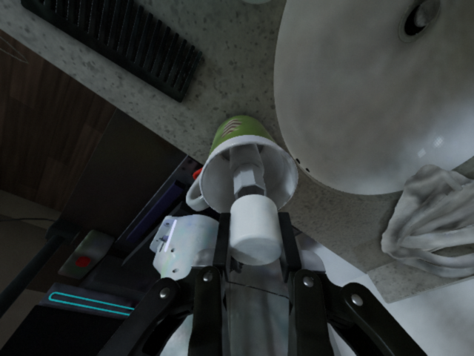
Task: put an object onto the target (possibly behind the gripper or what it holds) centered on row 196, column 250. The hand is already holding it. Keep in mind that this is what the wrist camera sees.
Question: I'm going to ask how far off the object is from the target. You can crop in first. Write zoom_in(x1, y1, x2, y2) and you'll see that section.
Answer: zoom_in(190, 140, 330, 280)
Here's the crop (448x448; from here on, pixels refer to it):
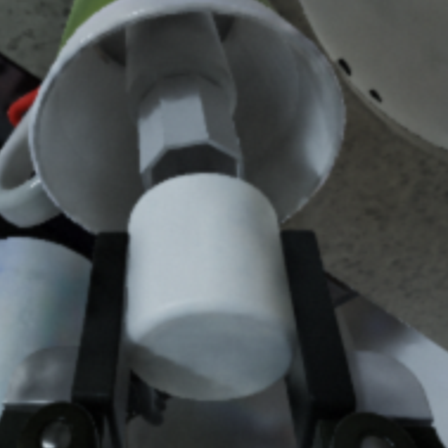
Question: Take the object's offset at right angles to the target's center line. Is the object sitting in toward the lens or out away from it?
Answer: in
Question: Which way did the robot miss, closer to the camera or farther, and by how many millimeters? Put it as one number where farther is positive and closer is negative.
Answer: -2.9 mm
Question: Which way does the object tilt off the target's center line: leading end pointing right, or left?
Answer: right
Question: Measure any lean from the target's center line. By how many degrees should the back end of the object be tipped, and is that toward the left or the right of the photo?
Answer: 4°, toward the right.
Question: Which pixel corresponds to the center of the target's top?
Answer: (194, 181)
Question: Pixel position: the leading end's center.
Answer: (202, 222)
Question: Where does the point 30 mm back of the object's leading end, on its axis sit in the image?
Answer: (208, 339)
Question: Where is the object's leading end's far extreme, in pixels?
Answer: (209, 268)
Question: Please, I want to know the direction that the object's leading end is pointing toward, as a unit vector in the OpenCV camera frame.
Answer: [0.04, -0.59, 0.80]
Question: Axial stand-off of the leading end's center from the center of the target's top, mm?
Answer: 17.8 mm
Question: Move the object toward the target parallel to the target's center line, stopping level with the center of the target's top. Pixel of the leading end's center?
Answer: (194, 172)
